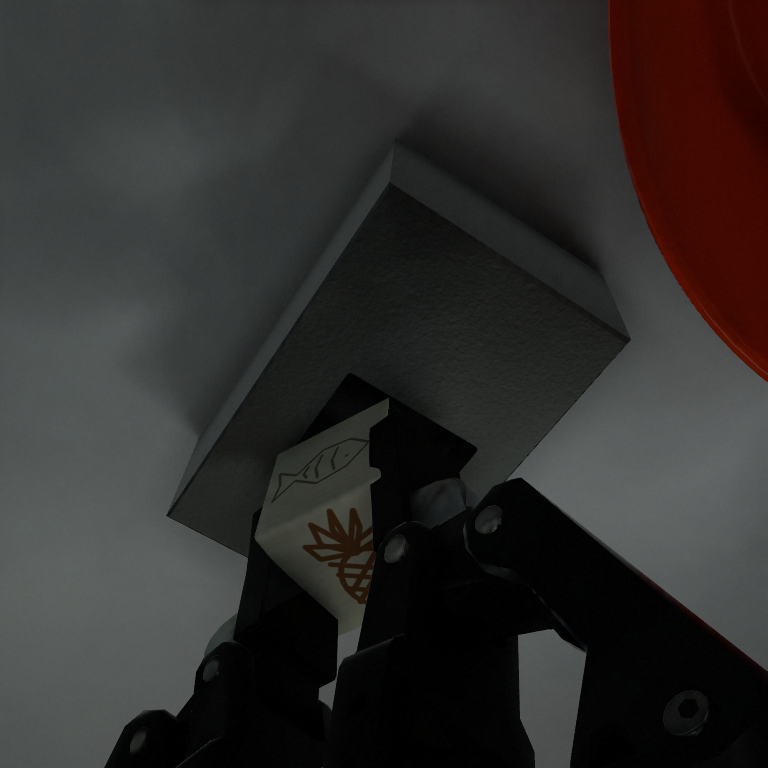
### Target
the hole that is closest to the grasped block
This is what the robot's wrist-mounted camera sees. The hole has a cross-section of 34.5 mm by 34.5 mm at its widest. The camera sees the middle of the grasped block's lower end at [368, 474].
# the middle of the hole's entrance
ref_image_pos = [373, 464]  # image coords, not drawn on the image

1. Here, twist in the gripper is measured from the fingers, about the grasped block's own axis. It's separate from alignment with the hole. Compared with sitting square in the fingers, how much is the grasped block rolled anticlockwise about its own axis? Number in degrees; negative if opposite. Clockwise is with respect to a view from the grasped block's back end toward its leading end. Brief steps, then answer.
Across its leading end, its midline runs from [313, 501] to [425, 446]
Square in the fingers, that would run from [318, 508] to [420, 440]
So it's rolled about 8° clockwise
Answer: -8
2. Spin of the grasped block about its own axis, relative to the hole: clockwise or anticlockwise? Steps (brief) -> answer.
Across its leading end, its midline runs from [313, 501] to [425, 446]
Matched to the hole, that would run from [333, 519] to [405, 428]
So it's rolled about 25° clockwise
Answer: clockwise
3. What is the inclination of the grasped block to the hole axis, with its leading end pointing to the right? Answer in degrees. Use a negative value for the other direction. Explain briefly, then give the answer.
Leading end at [368, 474]
30 mm back along its center line: [357, 559]
If it were straight, that would be at [359, 561]
The difference has a component of 1.8 px to the left
At about 5.03 px/mm, that's 1.8 / 5.03 = 0.4 mm
Its back end leans asin(0.4 / 30) = 1° that way, so its leading end points to the right
Answer: 1
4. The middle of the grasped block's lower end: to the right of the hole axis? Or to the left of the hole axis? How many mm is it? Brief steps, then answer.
Leading end at [368, 474], hole at [373, 464]
Gap along the axis ≈ 1.1 mm
Pushed straight in, it lands at [368, 472]
Its miss has a component of 4.0 px to the left
Scale that way ≈ 4.38 px/mm
Offset = 4.0 / 4.38 = 0.9 mm
Answer: left, 0.9 mm
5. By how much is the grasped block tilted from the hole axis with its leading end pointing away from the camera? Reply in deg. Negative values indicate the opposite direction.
1
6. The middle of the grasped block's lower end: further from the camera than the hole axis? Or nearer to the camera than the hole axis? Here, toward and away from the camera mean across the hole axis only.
further
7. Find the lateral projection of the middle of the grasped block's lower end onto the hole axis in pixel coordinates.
[373, 467]
